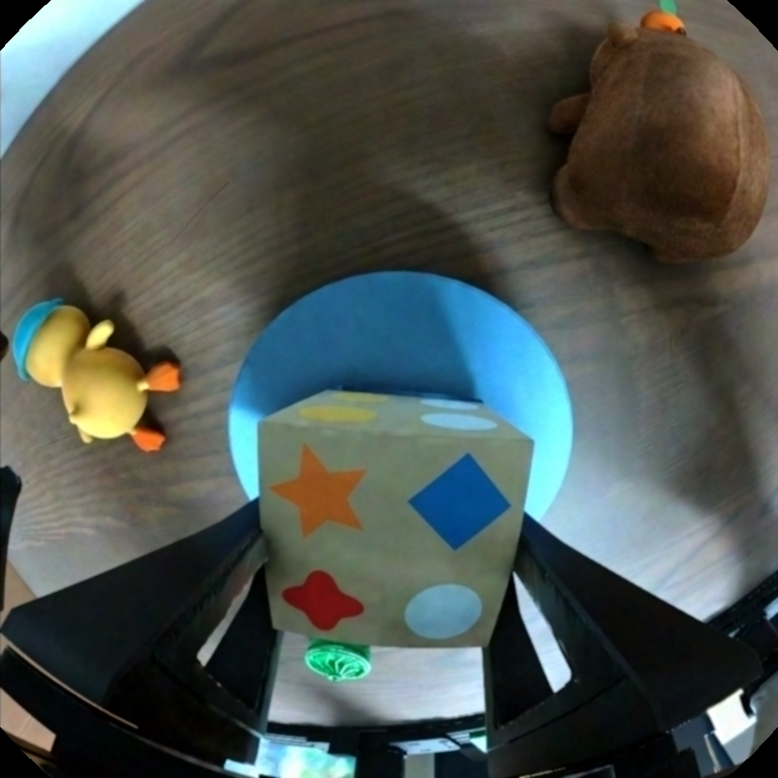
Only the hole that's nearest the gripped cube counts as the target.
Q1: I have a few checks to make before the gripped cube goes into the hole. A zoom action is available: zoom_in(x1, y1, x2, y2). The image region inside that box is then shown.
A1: zoom_in(220, 300, 640, 720)
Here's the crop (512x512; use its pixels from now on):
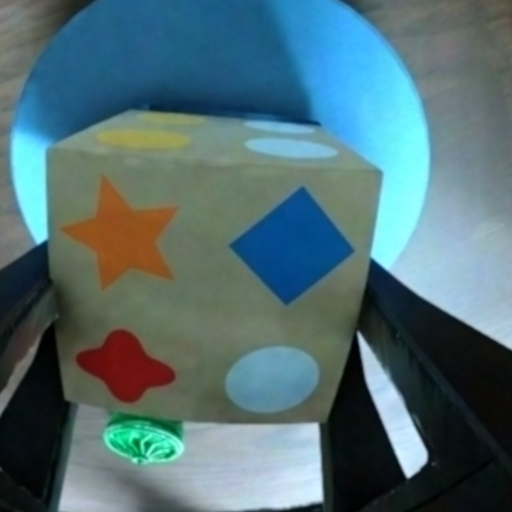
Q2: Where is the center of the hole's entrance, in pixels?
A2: (216, 198)
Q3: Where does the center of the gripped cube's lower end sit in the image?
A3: (215, 209)
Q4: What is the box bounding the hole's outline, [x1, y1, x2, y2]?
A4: [126, 99, 324, 275]
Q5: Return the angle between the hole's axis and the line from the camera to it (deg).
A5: 30
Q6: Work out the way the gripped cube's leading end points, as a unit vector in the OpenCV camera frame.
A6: [0.05, -0.11, 0.99]
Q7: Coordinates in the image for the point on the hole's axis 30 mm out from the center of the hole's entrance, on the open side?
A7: (211, 266)
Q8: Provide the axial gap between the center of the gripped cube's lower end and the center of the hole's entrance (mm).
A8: 7.1
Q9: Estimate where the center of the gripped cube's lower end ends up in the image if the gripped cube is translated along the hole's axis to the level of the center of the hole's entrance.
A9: (216, 196)
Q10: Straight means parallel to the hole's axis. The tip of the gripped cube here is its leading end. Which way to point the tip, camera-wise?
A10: Toward the camera.
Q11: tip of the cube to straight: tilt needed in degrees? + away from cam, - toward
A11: -12°
